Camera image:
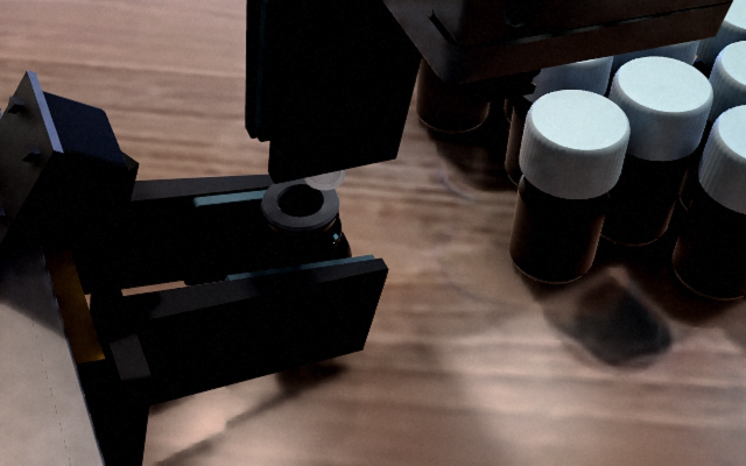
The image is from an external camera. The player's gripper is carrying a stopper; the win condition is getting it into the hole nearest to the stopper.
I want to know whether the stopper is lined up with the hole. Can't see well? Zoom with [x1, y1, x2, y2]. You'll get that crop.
[270, 110, 410, 250]
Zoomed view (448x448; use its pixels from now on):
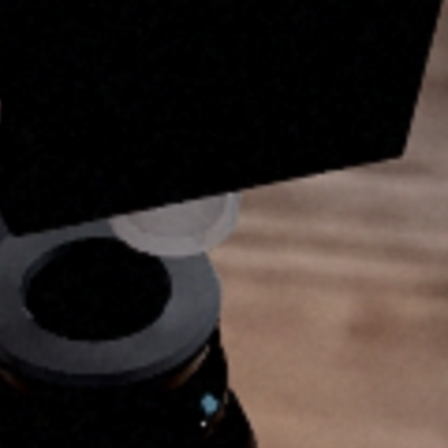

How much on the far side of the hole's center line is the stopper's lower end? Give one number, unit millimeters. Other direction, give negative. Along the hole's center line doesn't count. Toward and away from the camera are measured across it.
2.0

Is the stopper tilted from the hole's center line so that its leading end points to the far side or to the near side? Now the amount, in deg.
2.5° to the far side

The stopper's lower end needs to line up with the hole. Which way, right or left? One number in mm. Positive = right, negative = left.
-6.0

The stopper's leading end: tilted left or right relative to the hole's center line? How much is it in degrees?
2.1° left
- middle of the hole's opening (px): (96, 289)
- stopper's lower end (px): (172, 210)
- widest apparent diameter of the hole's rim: 143 px
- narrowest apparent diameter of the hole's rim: 98 px
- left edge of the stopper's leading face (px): (105, 211)
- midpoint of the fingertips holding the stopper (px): (162, 96)
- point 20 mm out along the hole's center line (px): (85, 90)

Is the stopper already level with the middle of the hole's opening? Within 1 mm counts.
no
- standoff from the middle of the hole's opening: 6.0 mm
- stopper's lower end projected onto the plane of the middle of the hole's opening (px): (174, 268)
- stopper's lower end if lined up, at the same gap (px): (93, 231)
